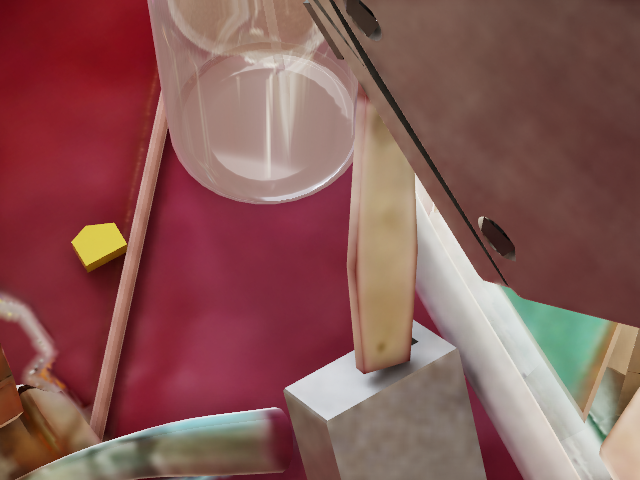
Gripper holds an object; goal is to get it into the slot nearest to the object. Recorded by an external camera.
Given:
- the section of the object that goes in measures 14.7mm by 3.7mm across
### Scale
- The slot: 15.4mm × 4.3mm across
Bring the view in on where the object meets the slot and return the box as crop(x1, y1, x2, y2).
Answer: crop(220, 130, 570, 480)
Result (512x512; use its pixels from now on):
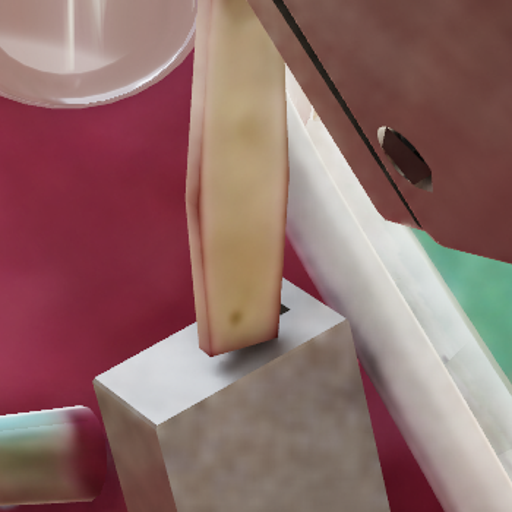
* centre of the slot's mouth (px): (244, 326)
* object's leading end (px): (238, 344)
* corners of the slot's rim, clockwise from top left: (198, 342), (275, 299), (290, 309), (213, 352)
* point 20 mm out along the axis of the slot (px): (220, 223)
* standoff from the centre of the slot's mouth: 1.3 mm
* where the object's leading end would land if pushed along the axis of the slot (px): (240, 350)
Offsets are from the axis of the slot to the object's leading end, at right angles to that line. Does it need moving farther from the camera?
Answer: Yes.
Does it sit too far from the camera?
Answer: No.
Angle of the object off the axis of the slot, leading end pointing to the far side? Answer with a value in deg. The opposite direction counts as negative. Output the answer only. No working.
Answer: -6.1
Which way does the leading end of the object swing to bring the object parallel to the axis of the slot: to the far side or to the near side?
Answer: far side
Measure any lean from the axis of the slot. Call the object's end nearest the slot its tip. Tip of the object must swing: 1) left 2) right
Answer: 2
